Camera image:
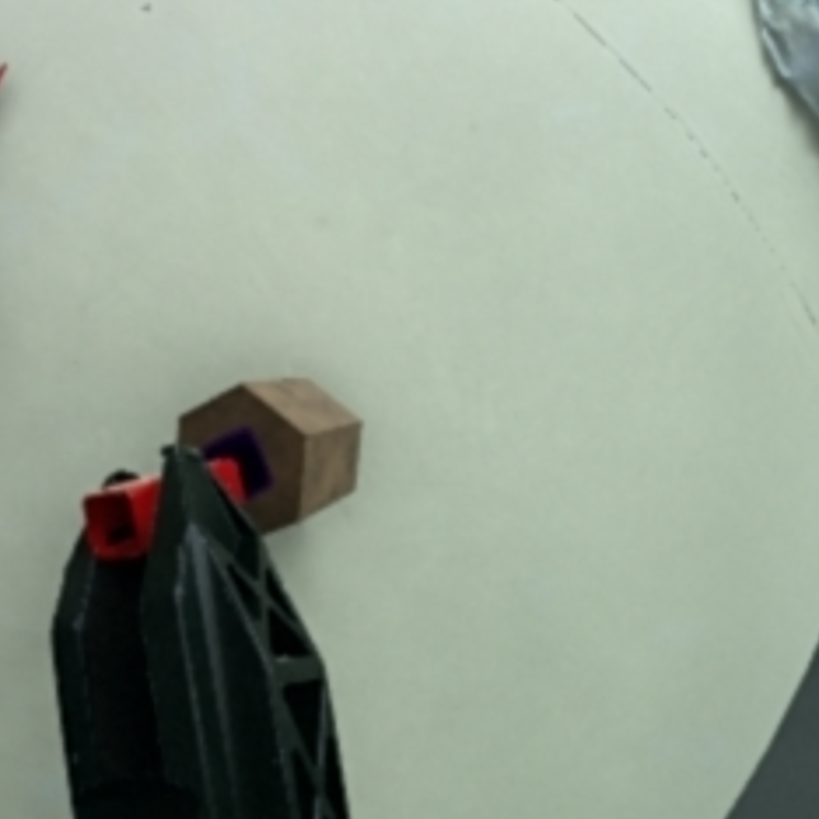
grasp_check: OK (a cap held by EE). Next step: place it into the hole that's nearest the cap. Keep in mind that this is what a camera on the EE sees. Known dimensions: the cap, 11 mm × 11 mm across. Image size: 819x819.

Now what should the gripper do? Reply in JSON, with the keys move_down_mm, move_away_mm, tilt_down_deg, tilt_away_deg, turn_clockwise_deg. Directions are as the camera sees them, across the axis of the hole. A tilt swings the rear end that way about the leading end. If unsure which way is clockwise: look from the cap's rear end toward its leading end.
{"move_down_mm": -2.6, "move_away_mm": -0.3, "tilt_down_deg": -1, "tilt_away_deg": 0, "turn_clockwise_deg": -13}
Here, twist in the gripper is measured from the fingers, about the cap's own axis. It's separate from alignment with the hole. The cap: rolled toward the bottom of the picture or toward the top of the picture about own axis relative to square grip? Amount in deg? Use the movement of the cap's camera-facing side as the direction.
down, 13 deg
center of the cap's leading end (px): (221, 485)
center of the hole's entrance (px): (235, 467)
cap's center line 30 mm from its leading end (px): (130, 518)
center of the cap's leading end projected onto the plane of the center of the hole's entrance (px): (238, 479)
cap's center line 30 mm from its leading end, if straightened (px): (128, 515)
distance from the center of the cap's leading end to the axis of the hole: 2.6 mm
